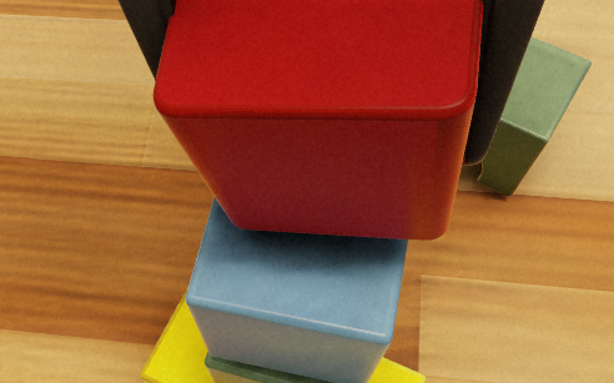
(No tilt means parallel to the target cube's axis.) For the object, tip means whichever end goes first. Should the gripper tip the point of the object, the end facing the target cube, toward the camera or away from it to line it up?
Toward the camera

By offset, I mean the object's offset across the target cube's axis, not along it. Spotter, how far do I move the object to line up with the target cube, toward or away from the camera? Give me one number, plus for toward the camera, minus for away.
+11 mm

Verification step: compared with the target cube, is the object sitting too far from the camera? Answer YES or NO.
YES

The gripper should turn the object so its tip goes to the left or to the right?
So the tip goes to the left.

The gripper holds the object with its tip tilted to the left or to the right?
The tip is tilted to the right.

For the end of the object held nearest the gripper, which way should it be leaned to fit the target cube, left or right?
right

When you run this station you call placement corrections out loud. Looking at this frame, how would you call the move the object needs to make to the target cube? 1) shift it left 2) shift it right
1

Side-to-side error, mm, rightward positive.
4 mm

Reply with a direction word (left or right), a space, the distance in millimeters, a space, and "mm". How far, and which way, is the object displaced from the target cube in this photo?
right 4 mm

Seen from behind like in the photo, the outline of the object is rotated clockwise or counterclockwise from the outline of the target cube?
counterclockwise
